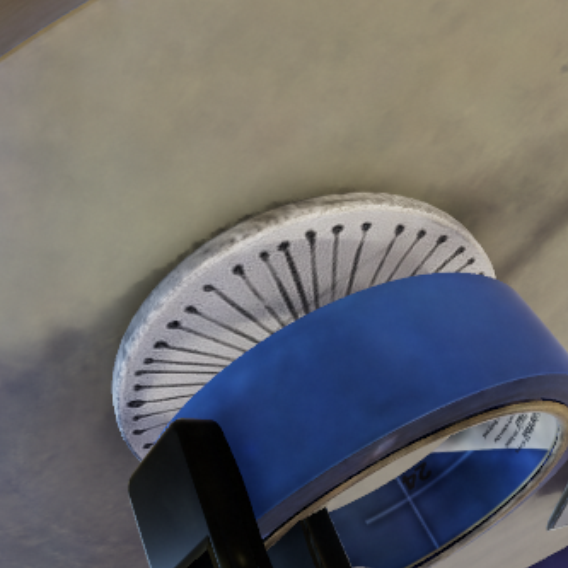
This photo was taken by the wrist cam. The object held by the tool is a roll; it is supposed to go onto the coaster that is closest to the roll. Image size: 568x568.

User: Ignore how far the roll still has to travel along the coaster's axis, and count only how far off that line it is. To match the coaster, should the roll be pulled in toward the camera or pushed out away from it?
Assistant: Pushed out
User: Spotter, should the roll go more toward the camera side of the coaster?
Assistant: No
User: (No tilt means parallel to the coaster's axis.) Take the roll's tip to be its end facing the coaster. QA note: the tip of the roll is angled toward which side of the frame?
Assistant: Left
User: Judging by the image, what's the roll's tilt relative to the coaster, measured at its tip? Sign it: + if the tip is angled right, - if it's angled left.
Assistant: -4°
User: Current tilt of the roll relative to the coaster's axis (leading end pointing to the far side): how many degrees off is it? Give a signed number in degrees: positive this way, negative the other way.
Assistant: -5
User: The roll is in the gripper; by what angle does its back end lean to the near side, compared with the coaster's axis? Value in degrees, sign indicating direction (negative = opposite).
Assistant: -5
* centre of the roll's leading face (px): (353, 433)
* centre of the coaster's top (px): (320, 380)
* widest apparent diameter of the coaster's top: 409 px
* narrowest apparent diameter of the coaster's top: 250 px
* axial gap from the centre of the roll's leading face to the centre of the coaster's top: 24.8 mm
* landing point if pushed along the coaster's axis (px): (314, 352)
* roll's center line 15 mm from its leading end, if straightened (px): (380, 489)
